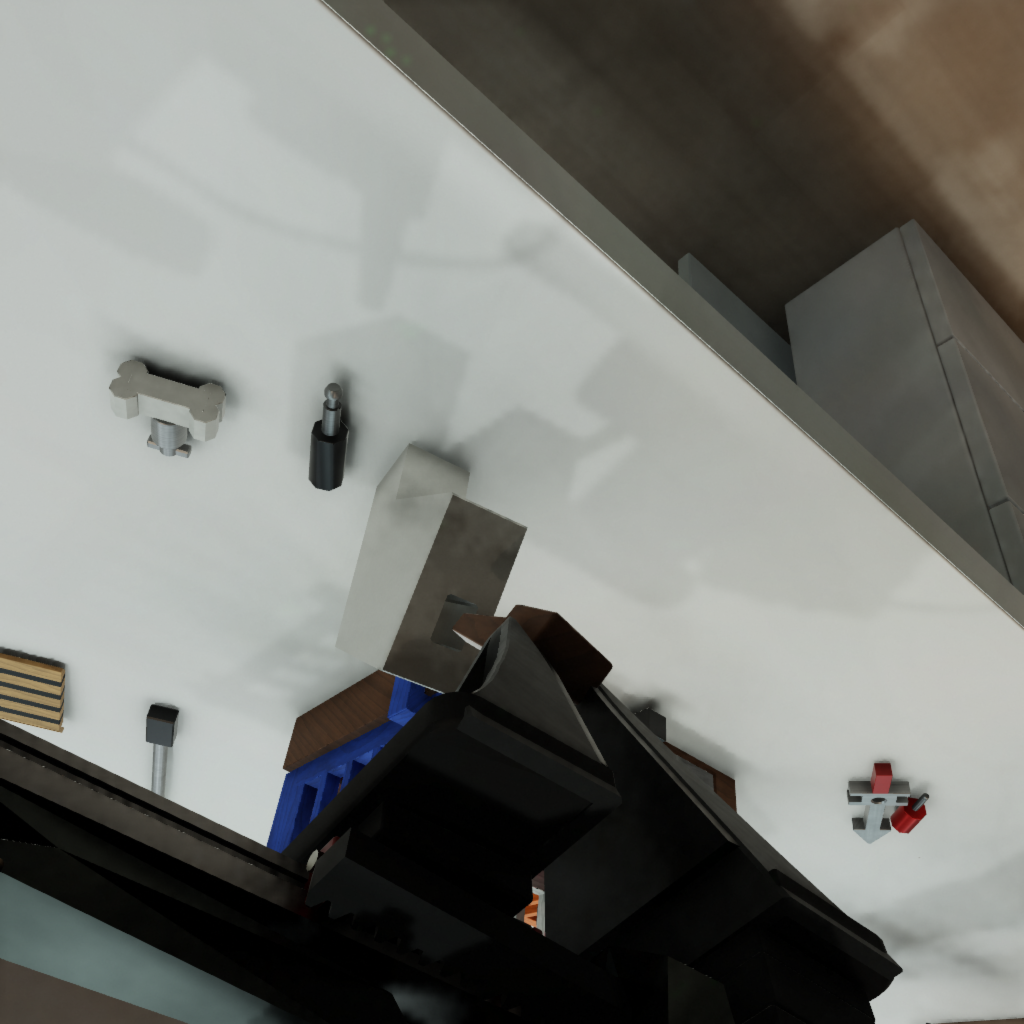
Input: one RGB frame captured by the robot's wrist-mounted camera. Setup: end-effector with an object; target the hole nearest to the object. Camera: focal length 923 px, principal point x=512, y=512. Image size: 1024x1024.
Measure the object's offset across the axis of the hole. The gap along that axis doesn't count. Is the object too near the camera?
Yes
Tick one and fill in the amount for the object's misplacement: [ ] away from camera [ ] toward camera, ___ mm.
Toward camera, 3.5 mm
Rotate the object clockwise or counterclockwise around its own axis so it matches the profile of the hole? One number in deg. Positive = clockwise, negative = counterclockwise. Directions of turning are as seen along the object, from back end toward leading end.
-18
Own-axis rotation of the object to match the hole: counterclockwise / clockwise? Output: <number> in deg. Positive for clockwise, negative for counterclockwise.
-18
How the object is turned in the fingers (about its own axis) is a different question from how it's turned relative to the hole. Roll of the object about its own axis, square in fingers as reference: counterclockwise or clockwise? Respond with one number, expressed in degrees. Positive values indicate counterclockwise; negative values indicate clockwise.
-9
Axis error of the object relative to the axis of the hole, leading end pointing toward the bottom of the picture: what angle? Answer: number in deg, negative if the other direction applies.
-1
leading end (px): x=465, y=627
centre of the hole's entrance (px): x=454, y=623
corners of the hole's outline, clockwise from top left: x=448, y=592, x=479, y=605, x=460, y=653, x=429, y=640
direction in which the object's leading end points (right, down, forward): [-0.39, 0.00, 0.92]
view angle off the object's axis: 21°
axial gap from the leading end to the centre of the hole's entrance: 18.4 mm
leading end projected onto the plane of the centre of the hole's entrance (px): x=442, y=621
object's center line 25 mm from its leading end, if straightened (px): x=502, y=637
